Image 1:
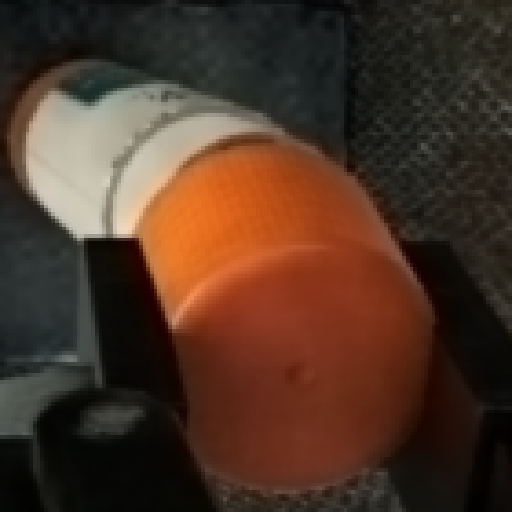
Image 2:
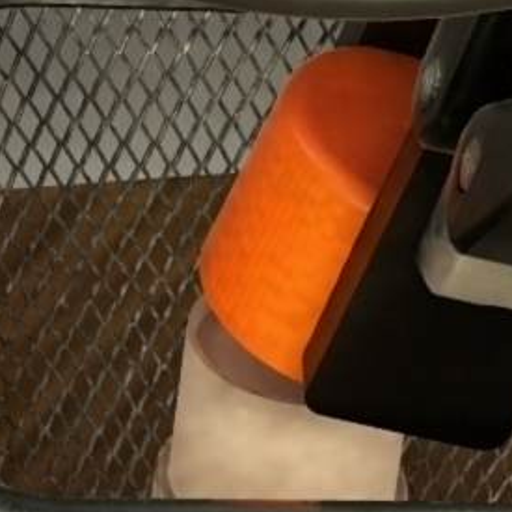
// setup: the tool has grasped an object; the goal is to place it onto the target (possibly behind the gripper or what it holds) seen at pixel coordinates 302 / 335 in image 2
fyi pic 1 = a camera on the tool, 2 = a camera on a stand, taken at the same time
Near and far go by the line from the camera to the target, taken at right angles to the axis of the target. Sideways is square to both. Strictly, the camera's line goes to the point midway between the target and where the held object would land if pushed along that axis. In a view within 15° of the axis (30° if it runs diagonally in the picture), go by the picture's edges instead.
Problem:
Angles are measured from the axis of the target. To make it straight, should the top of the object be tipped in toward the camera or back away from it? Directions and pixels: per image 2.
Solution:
It should be tipped 4 degrees back away from the camera.

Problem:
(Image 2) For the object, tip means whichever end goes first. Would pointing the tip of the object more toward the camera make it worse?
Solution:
No

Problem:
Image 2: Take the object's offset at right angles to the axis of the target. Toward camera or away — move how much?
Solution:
1 mm away from the camera.

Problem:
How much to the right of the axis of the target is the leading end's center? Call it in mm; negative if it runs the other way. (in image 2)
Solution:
2

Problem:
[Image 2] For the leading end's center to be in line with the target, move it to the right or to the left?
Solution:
Left

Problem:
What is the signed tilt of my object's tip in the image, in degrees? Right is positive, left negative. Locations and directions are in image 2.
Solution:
-15°

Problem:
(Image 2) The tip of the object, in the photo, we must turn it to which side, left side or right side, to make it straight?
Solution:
right
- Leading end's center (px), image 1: (255, 264)
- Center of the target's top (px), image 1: (255, 240)
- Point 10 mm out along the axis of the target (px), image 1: (282, 256)
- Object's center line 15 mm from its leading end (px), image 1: (281, 328)
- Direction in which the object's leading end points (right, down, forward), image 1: [-0.05, -0.44, 0.90]
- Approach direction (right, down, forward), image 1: [-0.16, -0.20, 0.97]
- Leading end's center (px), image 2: (324, 303)
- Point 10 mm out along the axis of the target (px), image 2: (312, 257)
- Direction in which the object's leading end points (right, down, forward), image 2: [-0.39, 0.71, 0.59]
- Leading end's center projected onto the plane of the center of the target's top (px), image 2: (319, 344)
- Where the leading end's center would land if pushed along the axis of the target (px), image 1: (240, 255)
